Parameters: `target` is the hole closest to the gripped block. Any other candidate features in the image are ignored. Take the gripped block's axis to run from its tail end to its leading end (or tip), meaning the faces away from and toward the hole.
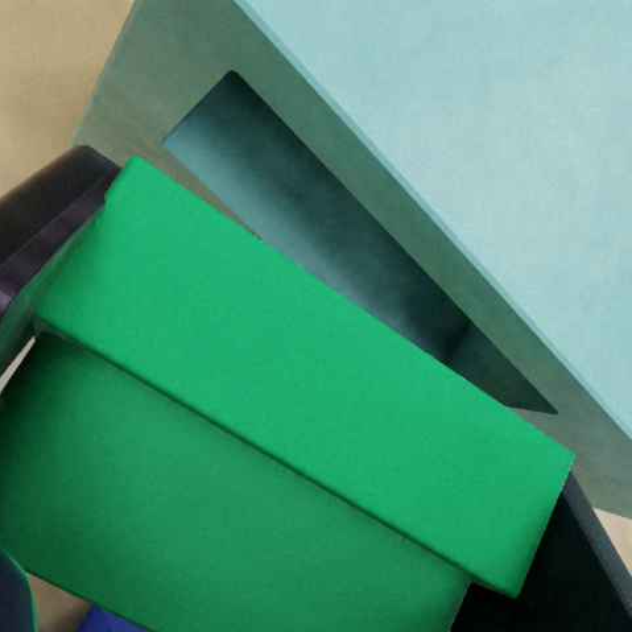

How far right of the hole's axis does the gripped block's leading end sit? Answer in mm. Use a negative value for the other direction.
2

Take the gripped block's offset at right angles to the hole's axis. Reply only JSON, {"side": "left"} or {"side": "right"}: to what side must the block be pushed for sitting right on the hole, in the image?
{"side": "left"}

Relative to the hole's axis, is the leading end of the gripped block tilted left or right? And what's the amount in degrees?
Left, 8 degrees

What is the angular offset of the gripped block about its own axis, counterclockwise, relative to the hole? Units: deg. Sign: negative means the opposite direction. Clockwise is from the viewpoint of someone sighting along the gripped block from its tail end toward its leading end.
8

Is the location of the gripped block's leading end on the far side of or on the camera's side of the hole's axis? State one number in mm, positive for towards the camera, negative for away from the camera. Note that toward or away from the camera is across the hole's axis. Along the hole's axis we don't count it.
10

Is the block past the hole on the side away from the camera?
No

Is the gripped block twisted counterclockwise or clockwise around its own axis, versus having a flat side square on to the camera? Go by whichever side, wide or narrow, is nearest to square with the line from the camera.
Clockwise

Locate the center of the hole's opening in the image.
[352, 272]

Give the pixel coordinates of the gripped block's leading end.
[325, 333]

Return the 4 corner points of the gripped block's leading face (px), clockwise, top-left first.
[133, 151], [579, 456], [441, 443], [107, 229]

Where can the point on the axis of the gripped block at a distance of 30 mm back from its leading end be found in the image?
[212, 541]

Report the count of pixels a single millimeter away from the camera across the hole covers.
2.5

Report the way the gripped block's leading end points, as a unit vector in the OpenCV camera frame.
[0.47, -0.84, 0.26]

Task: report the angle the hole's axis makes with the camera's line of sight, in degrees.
68 degrees

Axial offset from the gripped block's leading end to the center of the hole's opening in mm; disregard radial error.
13 mm

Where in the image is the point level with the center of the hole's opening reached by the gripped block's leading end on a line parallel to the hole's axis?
[380, 259]

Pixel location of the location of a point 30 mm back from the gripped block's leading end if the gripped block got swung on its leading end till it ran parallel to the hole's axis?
[185, 523]
